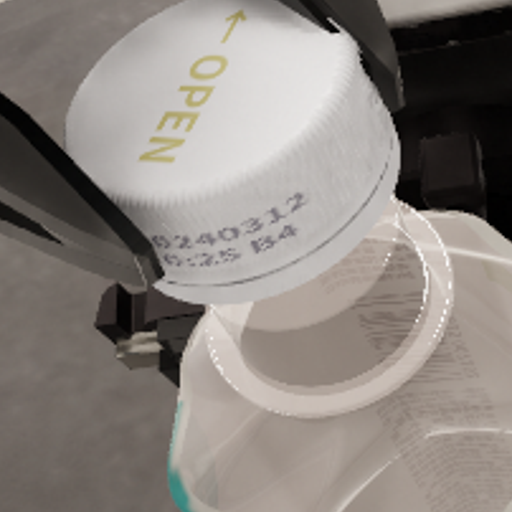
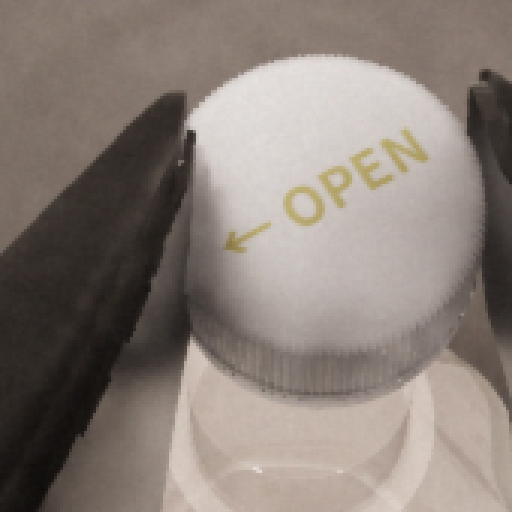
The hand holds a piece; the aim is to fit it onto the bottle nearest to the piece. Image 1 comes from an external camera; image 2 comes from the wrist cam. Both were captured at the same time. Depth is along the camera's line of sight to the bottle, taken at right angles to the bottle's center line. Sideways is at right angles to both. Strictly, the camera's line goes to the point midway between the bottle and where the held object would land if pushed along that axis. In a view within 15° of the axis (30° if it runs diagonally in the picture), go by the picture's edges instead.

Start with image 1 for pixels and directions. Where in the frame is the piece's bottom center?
(261, 187)

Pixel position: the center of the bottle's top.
(294, 235)

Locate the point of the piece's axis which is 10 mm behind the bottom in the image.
(224, 120)

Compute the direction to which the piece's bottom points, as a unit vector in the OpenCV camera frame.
[0.28, 0.66, 0.69]

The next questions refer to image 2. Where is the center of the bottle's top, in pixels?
(300, 363)

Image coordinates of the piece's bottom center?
(321, 258)

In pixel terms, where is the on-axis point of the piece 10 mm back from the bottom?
(321, 215)

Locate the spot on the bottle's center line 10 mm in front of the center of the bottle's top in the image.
(301, 320)

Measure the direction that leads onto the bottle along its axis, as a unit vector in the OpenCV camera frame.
[-0.03, 0.63, 0.77]

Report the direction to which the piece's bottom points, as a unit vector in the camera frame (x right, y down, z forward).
[-0.01, 0.55, 0.84]

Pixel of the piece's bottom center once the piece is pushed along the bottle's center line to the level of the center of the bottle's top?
(318, 327)

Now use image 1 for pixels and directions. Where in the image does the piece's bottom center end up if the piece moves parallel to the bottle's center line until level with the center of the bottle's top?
(303, 266)

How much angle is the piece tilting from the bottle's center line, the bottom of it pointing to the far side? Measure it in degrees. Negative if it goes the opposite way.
-6

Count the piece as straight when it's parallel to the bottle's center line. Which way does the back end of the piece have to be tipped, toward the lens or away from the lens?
Toward the lens

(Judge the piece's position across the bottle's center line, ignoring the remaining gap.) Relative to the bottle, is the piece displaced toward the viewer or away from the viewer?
Toward the viewer
